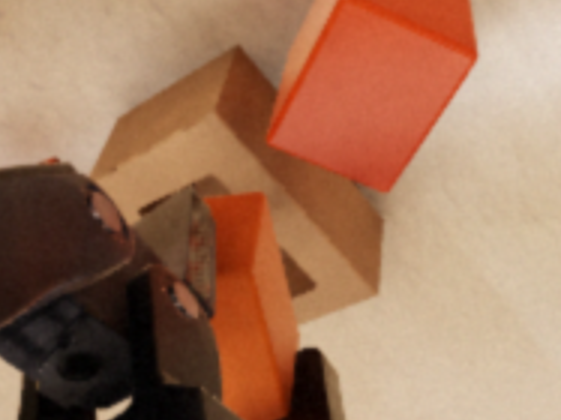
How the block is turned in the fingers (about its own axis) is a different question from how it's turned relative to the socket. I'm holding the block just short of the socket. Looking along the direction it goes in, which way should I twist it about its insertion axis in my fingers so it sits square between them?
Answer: Counterclockwise
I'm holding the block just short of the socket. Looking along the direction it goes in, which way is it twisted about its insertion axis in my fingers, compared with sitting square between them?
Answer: Clockwise
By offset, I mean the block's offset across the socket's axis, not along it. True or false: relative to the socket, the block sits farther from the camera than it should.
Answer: False
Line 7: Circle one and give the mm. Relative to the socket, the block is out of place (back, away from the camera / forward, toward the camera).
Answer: Forward, toward the camera, 15.8 mm
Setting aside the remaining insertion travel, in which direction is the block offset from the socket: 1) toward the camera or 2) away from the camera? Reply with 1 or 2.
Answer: 1
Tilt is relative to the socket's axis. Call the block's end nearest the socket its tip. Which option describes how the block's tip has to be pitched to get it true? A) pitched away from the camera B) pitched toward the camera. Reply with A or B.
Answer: B
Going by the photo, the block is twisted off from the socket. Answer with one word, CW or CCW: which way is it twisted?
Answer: CW
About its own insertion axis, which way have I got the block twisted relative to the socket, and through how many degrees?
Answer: Clockwise, through 23.7 degrees.
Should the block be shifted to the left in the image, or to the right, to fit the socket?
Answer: It should be shifted to the left.
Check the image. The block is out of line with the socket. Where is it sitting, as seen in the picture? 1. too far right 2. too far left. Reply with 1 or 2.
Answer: 1
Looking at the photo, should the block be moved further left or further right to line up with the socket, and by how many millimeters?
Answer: Further left, 3.0 mm
